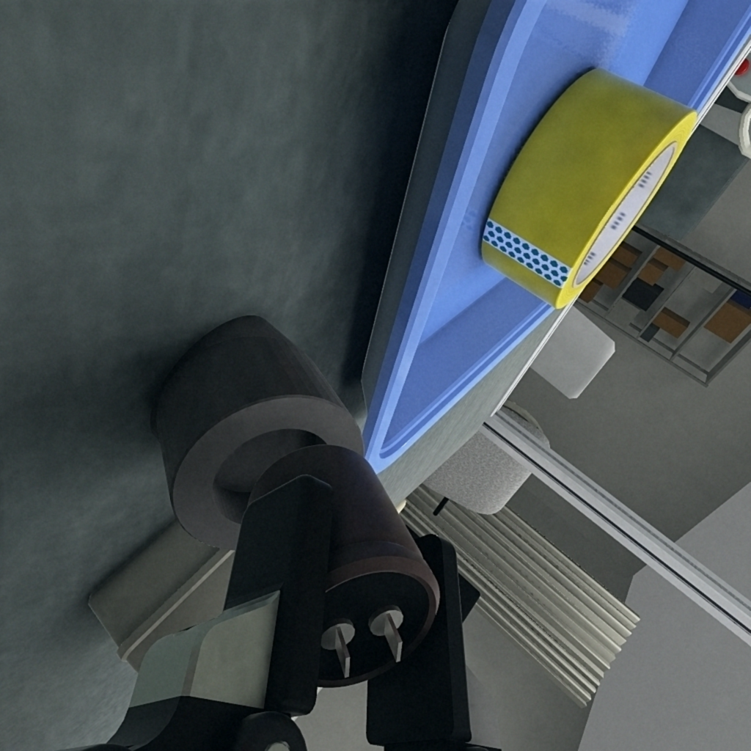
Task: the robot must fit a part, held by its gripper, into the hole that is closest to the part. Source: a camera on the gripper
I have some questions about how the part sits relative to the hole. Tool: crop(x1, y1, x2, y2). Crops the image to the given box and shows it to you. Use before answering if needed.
crop(160, 270, 570, 680)
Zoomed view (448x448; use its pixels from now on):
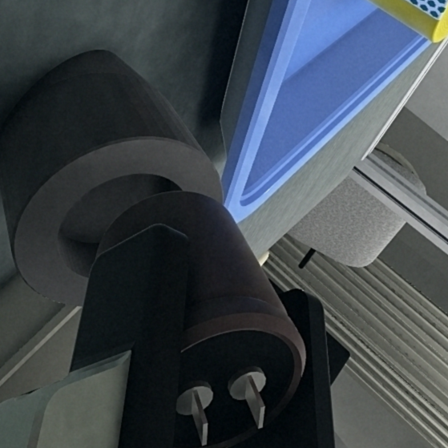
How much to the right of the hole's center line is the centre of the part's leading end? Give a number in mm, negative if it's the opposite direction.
6.8
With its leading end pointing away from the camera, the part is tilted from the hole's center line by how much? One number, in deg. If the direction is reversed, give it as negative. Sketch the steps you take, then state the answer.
If it were straight, the part would be seen about 48° from end-on
It's seen about 41° from end-on
Its back end leans 48 - 41 = 7° nearer to the camera, so its leading end points further from the camera
=> 7
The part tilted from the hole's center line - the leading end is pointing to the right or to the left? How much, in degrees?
4° right
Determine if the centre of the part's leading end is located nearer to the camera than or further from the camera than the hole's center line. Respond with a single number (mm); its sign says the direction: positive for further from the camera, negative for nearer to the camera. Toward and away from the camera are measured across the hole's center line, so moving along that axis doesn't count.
-5.7
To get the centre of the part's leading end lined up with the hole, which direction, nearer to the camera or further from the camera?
Further
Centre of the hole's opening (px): (126, 229)
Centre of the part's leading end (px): (168, 249)
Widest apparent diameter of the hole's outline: 139 px
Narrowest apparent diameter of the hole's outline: 96 px
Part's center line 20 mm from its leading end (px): (191, 313)
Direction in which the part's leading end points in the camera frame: [-0.34, -0.43, 0.84]
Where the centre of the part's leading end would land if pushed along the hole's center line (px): (144, 202)
